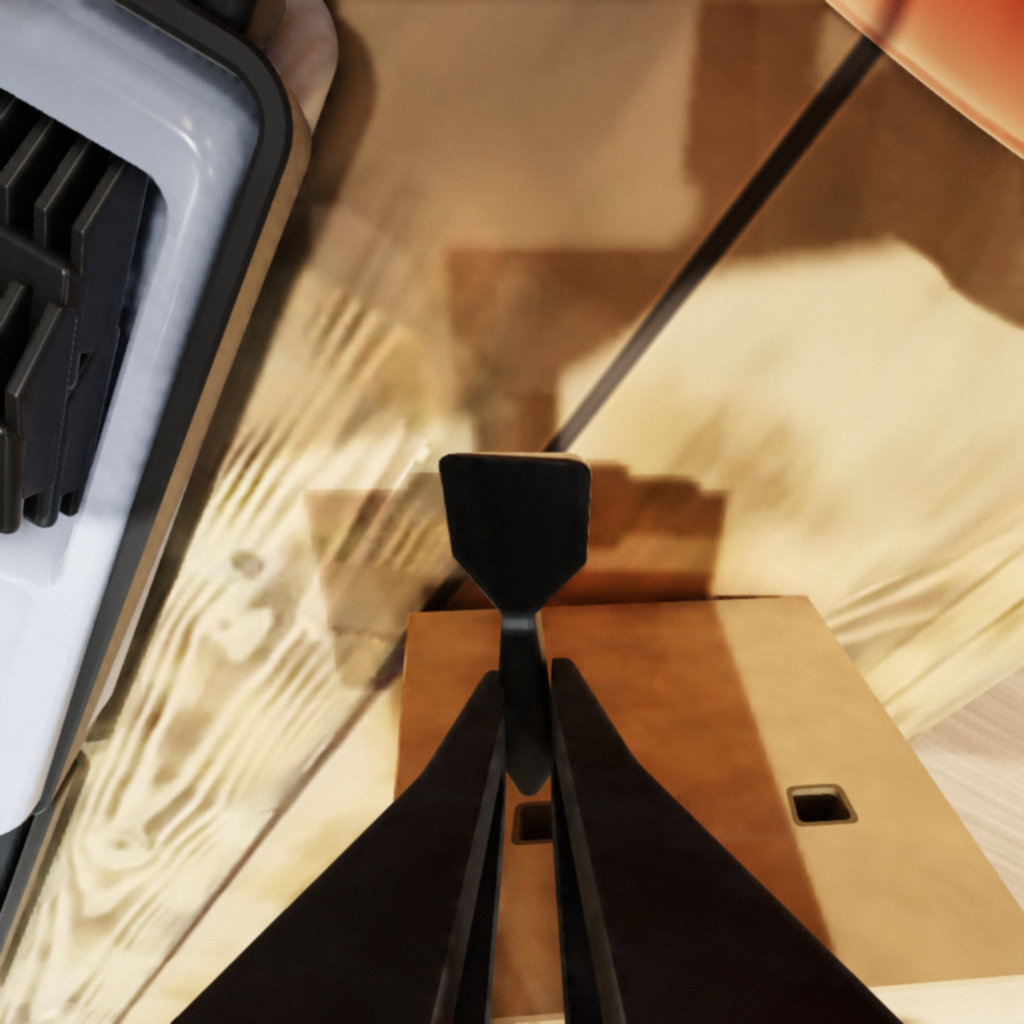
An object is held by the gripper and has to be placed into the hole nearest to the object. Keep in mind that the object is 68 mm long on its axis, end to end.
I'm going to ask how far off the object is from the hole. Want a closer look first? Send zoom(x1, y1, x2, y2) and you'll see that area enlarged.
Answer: zoom(370, 620, 690, 940)
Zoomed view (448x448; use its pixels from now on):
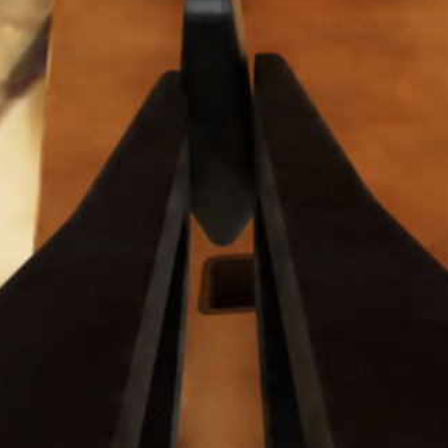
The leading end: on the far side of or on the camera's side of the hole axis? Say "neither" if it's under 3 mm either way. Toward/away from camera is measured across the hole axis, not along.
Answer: Camera's side
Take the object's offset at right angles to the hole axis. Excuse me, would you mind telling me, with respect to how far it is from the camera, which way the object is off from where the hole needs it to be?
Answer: Too near the camera
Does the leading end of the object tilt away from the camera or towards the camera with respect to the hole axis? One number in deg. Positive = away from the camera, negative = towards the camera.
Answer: 1
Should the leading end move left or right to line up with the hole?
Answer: Right
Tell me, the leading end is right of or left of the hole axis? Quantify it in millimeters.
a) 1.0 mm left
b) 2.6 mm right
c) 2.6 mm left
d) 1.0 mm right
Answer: c
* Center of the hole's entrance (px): [243, 282]
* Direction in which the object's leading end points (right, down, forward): [0.05, 0.84, 0.54]
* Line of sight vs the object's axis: 35 degrees
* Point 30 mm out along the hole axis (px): [252, 133]
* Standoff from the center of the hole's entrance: 16.2 mm
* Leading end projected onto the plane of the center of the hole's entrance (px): [222, 310]
